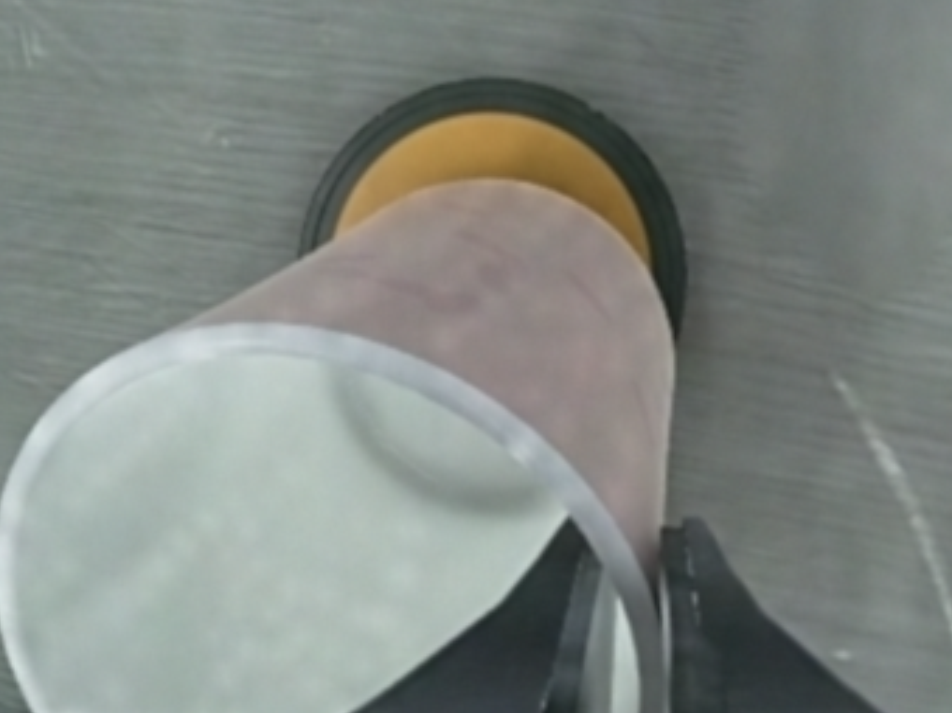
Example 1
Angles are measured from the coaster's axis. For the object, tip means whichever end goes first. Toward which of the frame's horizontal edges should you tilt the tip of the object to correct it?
Toward the bottom edge

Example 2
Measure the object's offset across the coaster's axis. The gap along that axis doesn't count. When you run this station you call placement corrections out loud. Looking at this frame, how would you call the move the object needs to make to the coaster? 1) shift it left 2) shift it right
1

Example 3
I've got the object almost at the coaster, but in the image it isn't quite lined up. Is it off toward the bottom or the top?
bottom

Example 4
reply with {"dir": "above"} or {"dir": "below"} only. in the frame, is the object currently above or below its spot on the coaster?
{"dir": "below"}
